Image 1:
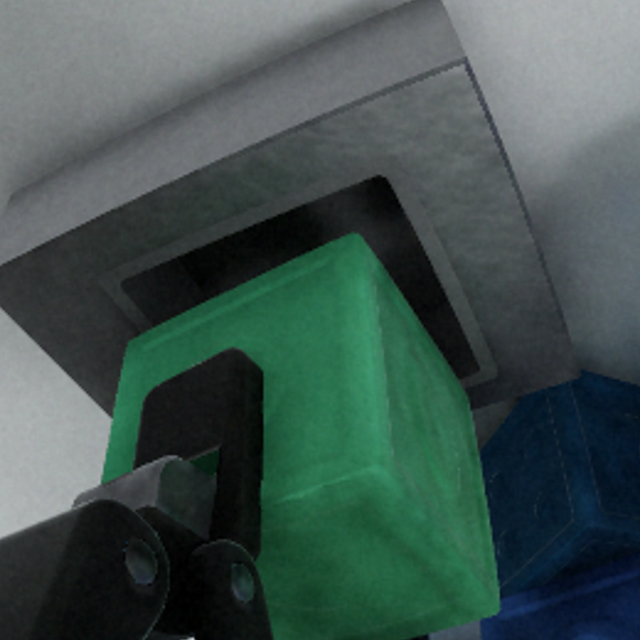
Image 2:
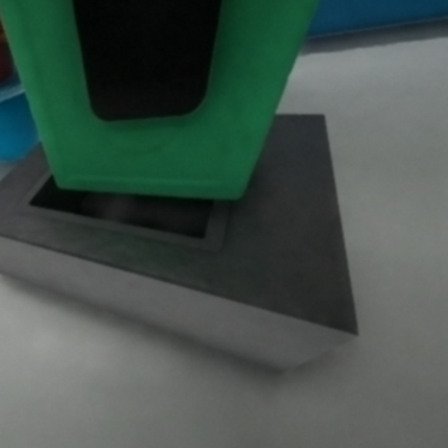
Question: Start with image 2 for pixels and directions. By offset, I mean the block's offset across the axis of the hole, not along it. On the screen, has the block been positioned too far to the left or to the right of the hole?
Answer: It has been positioned too far to the right.
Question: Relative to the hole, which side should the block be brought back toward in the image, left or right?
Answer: Left
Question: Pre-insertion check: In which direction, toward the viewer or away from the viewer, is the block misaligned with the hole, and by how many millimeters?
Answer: Away from the viewer, 5.9 mm
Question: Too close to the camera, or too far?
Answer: Too far.
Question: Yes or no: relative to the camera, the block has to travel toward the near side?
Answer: Yes
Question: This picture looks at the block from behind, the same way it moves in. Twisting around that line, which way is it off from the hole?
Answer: Counterclockwise.
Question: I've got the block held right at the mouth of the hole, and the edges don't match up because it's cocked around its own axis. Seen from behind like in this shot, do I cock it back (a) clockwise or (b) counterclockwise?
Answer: a
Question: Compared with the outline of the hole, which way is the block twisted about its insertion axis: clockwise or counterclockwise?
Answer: It's twisted counterclockwise.
